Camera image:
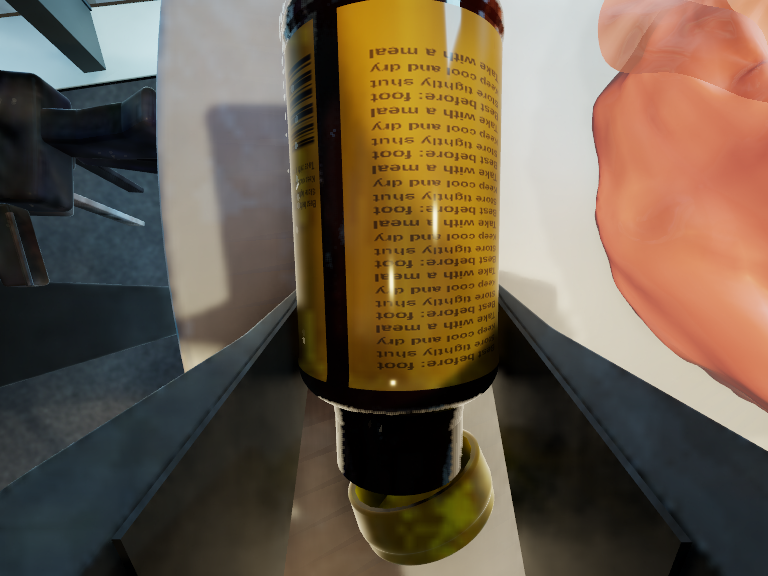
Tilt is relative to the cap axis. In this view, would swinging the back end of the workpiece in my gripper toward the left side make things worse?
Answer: No
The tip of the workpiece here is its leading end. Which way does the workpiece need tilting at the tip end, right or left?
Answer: Right
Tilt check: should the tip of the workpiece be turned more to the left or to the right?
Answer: right
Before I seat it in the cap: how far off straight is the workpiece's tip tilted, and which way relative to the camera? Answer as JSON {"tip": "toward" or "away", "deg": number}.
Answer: {"tip": "away", "deg": 8}
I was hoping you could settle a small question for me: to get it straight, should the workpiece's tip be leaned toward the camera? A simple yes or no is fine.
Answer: Yes
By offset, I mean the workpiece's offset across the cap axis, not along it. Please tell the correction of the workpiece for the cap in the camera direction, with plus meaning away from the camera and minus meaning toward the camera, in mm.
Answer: +9 mm
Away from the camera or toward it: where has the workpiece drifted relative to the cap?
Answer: Toward it
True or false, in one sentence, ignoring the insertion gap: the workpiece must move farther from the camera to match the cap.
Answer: True, it must move farther from the camera.
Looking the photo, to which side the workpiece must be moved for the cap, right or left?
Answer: Right
